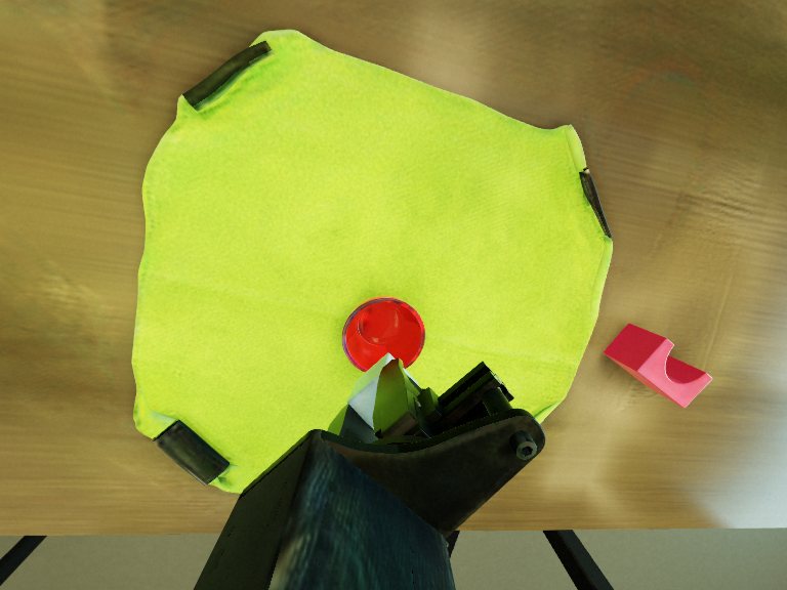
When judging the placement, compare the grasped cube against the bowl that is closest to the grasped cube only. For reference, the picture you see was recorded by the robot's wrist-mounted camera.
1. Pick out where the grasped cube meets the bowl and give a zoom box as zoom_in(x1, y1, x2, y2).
zoom_in(280, 270, 500, 490)
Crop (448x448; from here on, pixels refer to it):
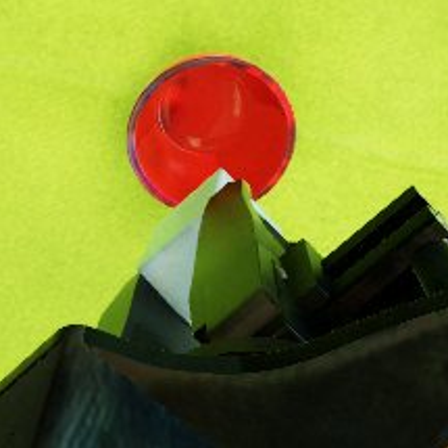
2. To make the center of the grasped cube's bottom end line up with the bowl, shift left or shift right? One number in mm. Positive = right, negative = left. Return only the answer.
+4
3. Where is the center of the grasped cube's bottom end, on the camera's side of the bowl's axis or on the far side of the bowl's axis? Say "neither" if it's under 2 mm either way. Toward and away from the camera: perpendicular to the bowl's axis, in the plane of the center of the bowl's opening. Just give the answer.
Far side
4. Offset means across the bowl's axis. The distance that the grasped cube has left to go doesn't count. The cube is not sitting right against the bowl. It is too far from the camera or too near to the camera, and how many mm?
Too far from the camera, by 17 mm.
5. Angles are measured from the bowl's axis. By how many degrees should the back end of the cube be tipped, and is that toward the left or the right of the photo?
10°, toward the right.
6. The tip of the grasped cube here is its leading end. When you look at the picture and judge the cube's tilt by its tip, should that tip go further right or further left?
The tip should go further left.
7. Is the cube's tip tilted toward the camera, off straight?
No.
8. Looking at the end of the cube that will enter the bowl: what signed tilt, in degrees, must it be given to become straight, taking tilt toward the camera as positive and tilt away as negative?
9°
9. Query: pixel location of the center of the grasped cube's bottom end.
(218, 228)
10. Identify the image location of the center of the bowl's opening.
(213, 139)
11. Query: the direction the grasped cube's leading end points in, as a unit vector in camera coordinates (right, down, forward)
[0.06, -0.15, 0.99]
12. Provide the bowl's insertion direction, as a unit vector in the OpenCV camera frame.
[-0.13, -0.27, 0.95]
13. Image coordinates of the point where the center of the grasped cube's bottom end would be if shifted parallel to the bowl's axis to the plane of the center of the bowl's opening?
(211, 197)
